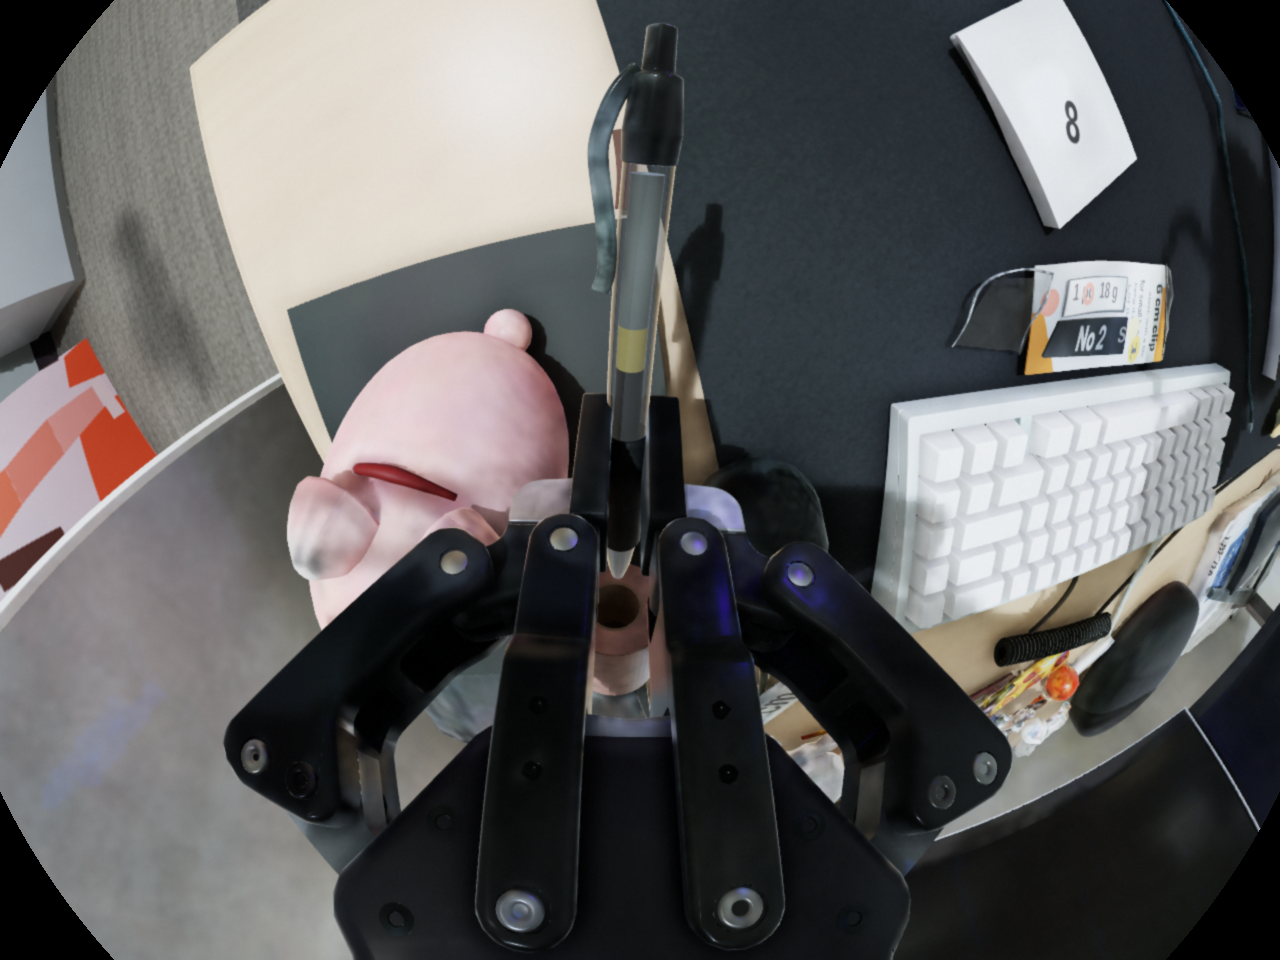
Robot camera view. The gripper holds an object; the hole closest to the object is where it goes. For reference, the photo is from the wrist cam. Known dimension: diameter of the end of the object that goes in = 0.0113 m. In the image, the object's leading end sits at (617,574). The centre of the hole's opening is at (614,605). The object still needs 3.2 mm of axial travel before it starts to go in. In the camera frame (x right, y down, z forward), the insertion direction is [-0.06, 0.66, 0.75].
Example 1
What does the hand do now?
Tilt the object's tail end 7.4° toward the viewer, pivoting on its leading end. Shift the object 9.6 mm toward the viewer. Then push it straight in.
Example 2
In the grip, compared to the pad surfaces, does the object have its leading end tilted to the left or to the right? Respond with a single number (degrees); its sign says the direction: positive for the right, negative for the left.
-0.2
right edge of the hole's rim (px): (639,606)
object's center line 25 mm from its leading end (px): (621,519)
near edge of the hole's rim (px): (613,628)
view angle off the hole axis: 27.0°
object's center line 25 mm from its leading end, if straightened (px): (619,527)
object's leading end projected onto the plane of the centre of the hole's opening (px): (617,579)
